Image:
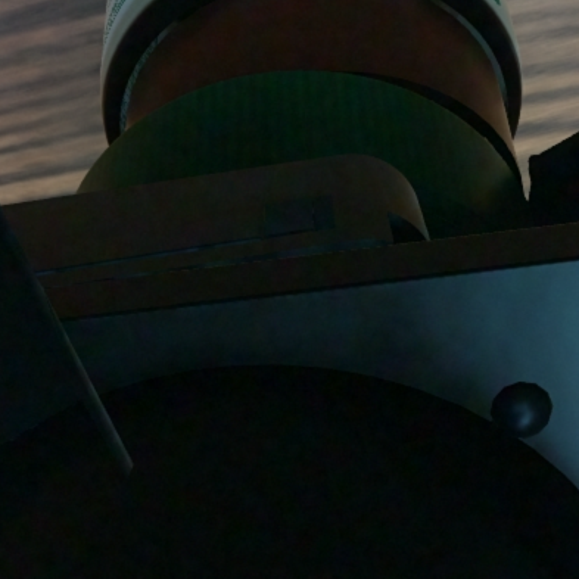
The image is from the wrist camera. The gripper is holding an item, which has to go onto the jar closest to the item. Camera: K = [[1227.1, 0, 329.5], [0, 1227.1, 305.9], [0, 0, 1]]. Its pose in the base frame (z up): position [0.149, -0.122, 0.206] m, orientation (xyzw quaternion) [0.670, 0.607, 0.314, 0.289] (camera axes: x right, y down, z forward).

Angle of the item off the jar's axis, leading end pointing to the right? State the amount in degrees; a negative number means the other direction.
1
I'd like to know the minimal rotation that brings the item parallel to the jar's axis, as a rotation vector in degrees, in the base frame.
[-1, 12, 0]
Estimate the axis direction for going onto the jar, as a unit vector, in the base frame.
[0.00, 0.00, -1.00]
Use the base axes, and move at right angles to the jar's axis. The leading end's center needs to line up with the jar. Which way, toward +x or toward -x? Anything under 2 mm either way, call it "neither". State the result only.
neither
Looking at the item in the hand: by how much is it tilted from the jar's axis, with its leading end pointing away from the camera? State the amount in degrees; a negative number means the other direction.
12
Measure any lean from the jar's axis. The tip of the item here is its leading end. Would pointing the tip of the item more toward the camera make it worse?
No
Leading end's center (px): [300, 284]
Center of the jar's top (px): [324, 228]
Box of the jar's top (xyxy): [120, 70, 520, 351]
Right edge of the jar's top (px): [525, 211]
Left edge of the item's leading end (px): [62, 301]
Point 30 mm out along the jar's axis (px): [340, 394]
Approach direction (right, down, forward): [-0.07, -0.77, 0.64]
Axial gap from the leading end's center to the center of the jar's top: 10.0 mm
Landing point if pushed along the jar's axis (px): [296, 232]
